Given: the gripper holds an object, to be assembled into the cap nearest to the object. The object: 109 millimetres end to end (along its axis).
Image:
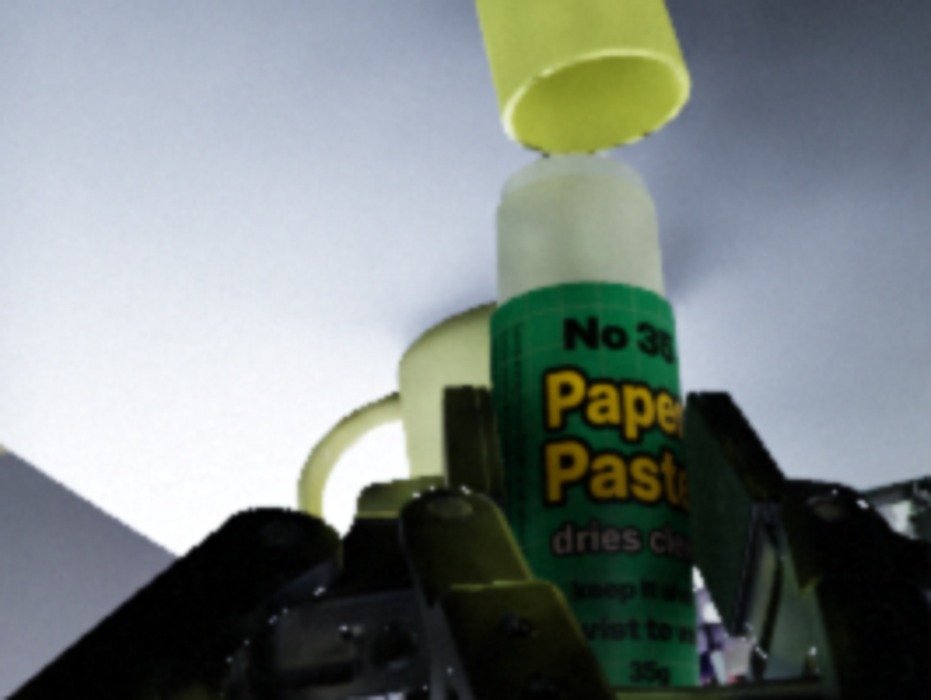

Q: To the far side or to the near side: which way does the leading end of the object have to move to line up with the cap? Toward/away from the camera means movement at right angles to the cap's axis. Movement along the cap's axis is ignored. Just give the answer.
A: Near side

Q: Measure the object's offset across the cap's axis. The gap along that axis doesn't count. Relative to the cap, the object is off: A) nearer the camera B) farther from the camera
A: B

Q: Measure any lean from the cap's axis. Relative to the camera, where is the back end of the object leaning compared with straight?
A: Toward the camera

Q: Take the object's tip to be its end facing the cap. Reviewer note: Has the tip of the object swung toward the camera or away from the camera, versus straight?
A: The tip has swung 5° away from the camera.

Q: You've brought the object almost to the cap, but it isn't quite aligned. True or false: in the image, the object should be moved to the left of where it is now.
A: False

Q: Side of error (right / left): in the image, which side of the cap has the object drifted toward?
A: Left

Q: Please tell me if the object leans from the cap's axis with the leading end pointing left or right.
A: Right

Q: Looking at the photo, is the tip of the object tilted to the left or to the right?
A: To the right.
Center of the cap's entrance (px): (597, 106)
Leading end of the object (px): (573, 191)
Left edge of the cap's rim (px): (512, 127)
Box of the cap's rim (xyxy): [511, 55, 682, 151]
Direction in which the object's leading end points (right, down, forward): [0.02, -0.92, 0.40]
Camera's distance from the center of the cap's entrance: 17.5 cm
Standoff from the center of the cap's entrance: 5 mm
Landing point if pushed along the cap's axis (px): (567, 167)
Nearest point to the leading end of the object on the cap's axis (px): (604, 131)
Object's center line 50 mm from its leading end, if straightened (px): (637, 476)
